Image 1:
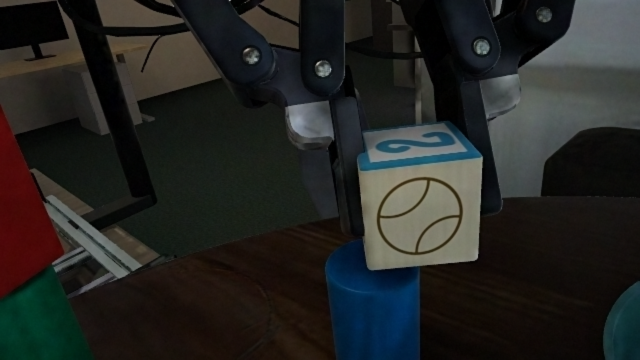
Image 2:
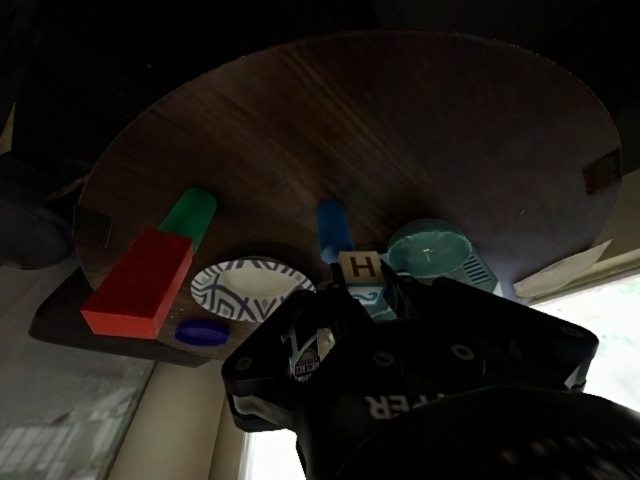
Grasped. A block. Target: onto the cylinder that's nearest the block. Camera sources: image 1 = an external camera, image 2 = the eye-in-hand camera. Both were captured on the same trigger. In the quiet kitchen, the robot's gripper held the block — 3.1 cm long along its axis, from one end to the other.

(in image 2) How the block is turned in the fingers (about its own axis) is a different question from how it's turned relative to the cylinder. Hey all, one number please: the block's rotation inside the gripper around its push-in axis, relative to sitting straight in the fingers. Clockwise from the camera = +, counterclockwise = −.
7°
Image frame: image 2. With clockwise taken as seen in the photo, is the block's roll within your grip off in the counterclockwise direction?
No
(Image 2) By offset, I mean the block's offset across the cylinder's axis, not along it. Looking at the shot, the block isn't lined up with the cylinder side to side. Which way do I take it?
Left
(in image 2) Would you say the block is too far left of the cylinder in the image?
No
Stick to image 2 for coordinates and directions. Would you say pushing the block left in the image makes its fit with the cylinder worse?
No
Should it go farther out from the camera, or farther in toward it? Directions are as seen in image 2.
Farther in toward the camera, 4.5 mm.
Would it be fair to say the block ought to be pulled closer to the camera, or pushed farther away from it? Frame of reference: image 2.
pulled
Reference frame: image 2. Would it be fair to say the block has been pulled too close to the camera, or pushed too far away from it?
pushed
